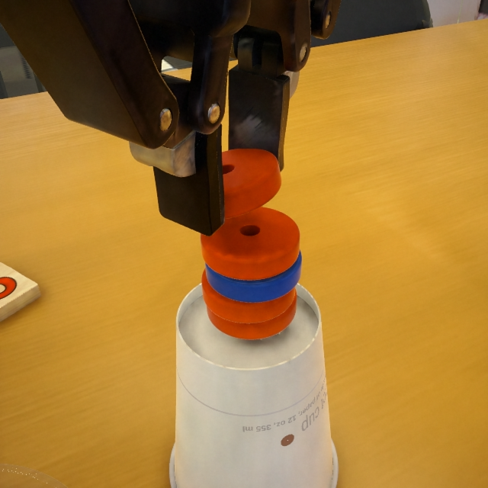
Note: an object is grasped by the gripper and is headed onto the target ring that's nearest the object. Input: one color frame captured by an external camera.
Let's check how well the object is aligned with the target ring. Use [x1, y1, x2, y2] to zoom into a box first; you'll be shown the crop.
[120, 80, 390, 350]
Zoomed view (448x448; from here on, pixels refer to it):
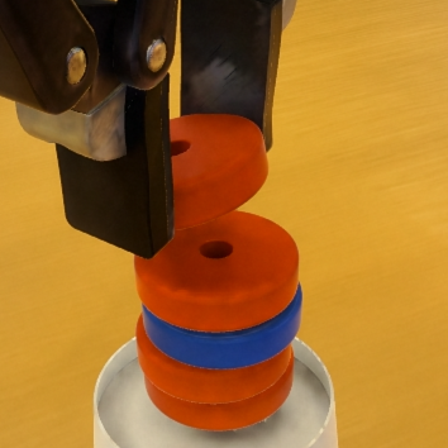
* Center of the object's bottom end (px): [184, 190]
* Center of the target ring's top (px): [215, 248]
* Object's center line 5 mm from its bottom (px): [178, 169]
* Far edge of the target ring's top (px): [213, 206]
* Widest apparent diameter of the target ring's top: 164 px
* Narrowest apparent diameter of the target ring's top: 90 px
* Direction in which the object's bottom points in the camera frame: [0.23, 0.82, 0.52]
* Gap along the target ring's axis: 15.4 mm
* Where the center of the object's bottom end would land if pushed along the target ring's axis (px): [187, 249]
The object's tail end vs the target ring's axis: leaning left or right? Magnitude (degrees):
12° left
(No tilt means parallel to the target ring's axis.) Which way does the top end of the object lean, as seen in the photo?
Left
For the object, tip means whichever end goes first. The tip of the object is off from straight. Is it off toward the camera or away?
toward
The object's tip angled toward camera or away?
toward
